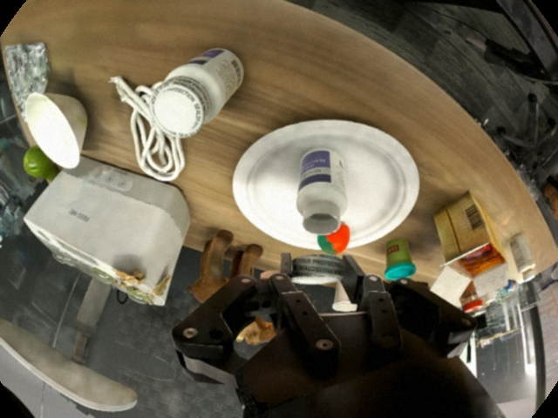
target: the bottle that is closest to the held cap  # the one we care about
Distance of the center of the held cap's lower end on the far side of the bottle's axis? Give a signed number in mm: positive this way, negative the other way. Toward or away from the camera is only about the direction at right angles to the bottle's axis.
-0.5
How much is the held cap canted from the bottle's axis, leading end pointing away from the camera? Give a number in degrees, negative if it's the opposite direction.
-12
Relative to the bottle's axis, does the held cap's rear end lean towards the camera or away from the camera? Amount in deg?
12° away
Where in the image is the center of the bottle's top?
[321, 224]
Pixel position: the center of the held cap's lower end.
[316, 260]
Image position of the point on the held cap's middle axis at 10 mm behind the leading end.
[316, 273]
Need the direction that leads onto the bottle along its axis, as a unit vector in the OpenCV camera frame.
[0.13, -0.77, 0.62]
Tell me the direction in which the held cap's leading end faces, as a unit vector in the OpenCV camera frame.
[0.03, -0.89, 0.46]
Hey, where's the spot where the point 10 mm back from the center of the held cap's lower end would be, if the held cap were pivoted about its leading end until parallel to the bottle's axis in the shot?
[315, 272]
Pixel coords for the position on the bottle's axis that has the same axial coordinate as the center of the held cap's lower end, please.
[320, 261]
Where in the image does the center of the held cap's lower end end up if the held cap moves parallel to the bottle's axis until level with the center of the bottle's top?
[318, 224]
